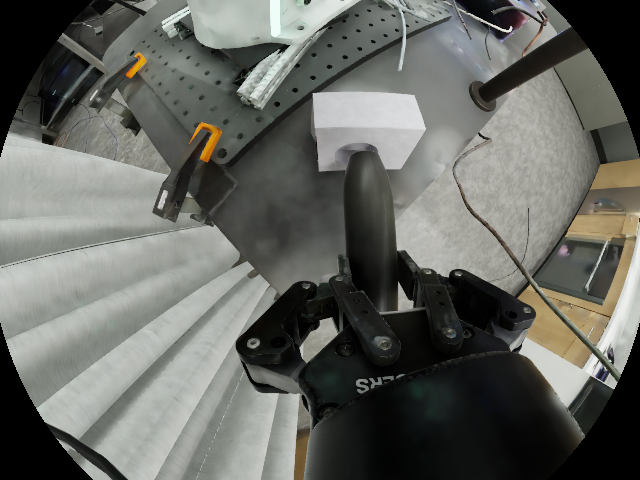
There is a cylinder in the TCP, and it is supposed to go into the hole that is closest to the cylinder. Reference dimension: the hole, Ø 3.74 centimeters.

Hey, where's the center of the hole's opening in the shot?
[356, 154]
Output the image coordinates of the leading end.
[363, 156]
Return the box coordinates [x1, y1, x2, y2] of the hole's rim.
[334, 142, 378, 165]
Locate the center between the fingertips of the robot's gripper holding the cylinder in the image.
[371, 264]
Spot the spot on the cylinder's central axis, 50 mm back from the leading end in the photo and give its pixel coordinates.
[369, 216]
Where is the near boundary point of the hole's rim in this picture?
[354, 142]
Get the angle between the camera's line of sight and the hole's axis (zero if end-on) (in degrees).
60 deg
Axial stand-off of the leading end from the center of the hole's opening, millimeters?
4 mm
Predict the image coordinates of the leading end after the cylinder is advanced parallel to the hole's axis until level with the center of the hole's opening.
[363, 151]
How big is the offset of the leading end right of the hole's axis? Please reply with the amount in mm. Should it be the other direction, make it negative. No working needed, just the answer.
6
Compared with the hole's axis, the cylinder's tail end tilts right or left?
left
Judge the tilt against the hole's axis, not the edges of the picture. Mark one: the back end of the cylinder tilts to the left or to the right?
left
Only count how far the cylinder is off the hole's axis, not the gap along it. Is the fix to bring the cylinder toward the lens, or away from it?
Away from the lens, 4 mm.
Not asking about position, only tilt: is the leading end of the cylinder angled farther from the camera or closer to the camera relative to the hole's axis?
closer
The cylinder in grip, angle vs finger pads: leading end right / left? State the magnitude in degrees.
right, 1 deg
